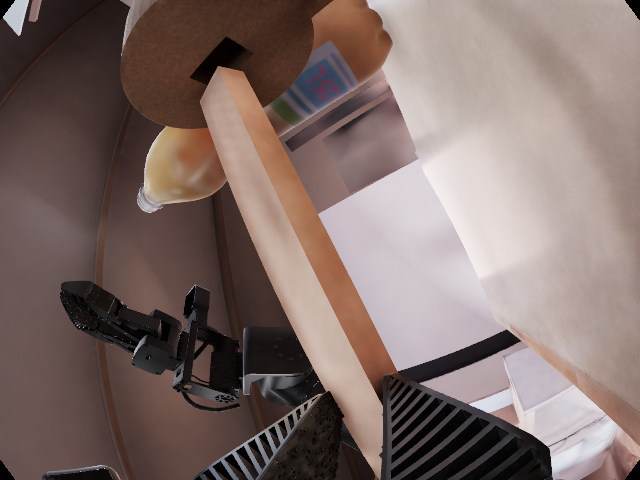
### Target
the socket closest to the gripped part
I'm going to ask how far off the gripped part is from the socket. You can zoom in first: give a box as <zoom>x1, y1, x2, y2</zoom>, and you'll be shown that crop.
<zoom>130, 0, 380, 250</zoom>
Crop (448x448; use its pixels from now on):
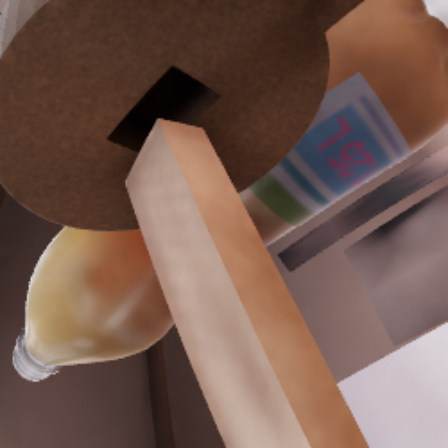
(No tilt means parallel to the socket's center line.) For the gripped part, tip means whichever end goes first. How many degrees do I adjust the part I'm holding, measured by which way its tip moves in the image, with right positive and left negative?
3°
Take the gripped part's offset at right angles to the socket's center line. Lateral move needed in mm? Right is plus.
3 mm
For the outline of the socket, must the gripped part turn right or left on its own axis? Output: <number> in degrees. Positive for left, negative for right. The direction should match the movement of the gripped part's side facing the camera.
-14
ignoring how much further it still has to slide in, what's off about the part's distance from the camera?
it's too far
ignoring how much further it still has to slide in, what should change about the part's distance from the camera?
make it closer
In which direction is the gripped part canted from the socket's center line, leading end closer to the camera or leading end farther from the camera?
Farther
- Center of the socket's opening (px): x=163, y=116
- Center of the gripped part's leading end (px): x=162, y=154
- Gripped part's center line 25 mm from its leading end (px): x=192, y=224
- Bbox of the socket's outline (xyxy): [105, 65, 222, 160]
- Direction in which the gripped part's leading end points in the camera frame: [-0.44, -0.88, 0.18]
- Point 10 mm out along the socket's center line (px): x=172, y=141
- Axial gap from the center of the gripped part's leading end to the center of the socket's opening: 2 mm
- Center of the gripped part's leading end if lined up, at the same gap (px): x=165, y=120
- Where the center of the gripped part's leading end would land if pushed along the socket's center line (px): x=161, y=149
